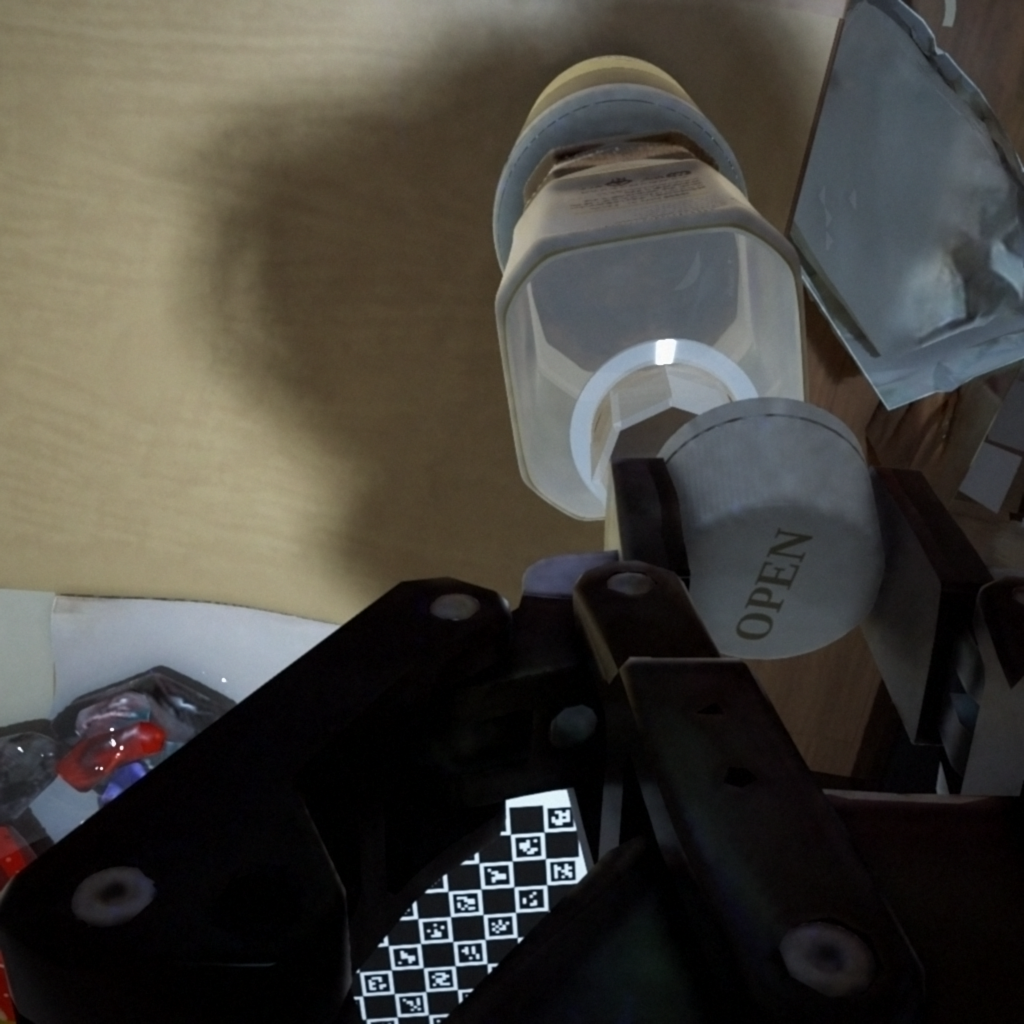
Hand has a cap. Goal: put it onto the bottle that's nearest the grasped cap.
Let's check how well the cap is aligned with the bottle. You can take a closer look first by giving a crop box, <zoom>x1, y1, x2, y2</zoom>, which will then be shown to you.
<zoom>504, 300, 1024, 820</zoom>
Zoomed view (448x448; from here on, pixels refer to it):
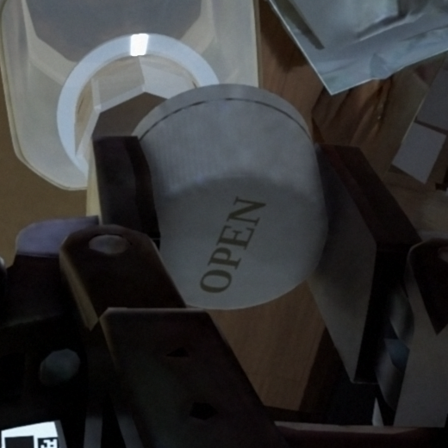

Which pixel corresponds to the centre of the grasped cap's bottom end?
(217, 159)

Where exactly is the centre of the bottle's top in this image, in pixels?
(148, 152)

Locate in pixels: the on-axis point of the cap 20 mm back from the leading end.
(231, 241)

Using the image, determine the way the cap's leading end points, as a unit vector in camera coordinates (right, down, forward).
[0.05, -0.65, 0.76]

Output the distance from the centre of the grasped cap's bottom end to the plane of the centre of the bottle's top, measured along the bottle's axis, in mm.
11 mm

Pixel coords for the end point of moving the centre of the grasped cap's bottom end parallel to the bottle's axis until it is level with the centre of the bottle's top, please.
(208, 136)

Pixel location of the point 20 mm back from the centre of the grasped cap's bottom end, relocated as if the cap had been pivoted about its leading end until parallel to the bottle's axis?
(235, 208)

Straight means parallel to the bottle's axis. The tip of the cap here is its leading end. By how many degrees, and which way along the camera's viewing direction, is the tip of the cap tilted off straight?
16° toward the camera

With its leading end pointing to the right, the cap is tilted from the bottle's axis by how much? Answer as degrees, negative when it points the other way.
5

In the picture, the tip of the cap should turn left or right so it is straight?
left
